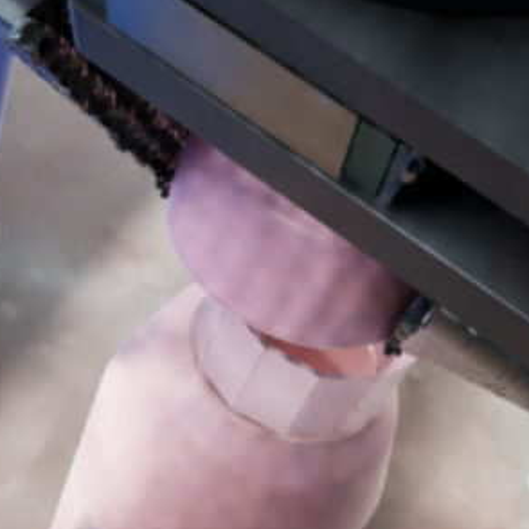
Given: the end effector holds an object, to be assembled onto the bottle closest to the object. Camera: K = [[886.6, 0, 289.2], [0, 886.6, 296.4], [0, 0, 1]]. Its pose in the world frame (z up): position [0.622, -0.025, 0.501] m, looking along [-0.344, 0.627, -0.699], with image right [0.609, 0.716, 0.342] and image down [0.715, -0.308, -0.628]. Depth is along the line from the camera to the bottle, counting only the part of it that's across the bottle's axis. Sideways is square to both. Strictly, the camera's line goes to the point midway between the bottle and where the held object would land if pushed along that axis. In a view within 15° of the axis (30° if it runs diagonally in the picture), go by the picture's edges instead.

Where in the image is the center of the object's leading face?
(296, 248)

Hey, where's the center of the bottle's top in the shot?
(326, 290)

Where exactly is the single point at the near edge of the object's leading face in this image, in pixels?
(247, 330)

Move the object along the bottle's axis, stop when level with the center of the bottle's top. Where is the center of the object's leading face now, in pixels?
(273, 292)

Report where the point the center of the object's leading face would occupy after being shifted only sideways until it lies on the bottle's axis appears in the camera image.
(352, 247)

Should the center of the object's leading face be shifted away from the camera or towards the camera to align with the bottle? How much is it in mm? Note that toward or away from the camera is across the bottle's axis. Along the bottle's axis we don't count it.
8.5 mm away

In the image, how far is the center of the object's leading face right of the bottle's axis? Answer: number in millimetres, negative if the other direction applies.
-9.8

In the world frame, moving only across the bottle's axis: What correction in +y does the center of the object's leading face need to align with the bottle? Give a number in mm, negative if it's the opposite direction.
12.1

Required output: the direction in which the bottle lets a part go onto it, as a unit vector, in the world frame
[0.00, 0.00, -1.00]

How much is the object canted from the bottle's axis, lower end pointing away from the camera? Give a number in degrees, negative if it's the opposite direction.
-2

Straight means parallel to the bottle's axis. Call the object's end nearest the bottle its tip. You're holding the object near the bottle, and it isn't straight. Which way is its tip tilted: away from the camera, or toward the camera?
toward

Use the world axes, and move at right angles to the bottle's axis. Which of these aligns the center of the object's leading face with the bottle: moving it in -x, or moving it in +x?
+x

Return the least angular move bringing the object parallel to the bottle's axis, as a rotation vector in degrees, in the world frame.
[2, 1, 0]
